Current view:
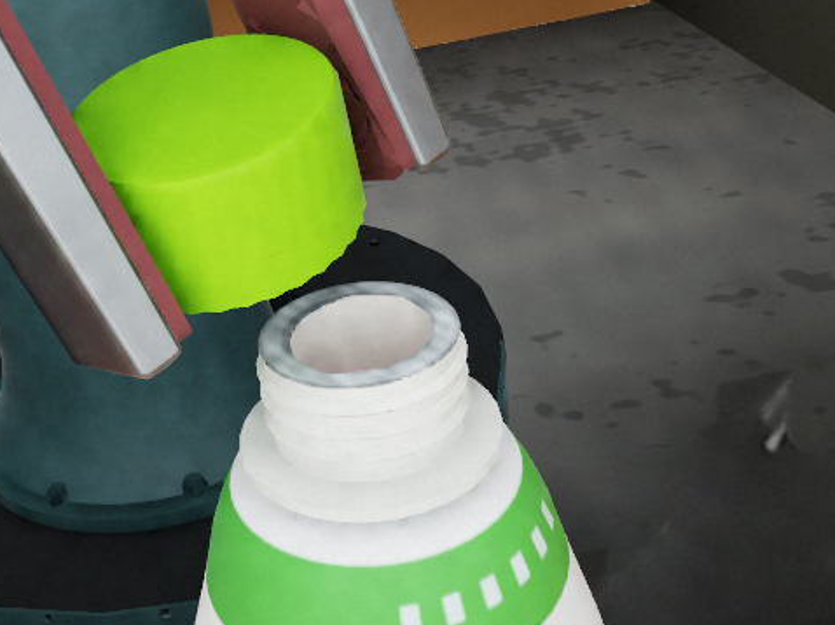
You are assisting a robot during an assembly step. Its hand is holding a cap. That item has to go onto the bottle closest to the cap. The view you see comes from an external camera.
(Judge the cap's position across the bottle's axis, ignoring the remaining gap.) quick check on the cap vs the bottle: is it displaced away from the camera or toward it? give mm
toward the camera, 2.2 mm
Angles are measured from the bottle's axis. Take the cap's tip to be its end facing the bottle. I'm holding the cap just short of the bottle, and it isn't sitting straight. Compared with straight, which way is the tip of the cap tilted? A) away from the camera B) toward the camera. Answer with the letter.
A
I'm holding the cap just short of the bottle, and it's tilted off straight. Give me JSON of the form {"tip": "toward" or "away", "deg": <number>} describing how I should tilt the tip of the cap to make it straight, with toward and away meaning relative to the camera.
{"tip": "toward", "deg": 9}
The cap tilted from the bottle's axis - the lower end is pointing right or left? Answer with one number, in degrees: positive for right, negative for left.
+5
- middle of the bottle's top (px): (357, 331)
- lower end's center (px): (230, 225)
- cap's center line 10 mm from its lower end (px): (209, 151)
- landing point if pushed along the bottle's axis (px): (253, 355)
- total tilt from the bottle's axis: 10°
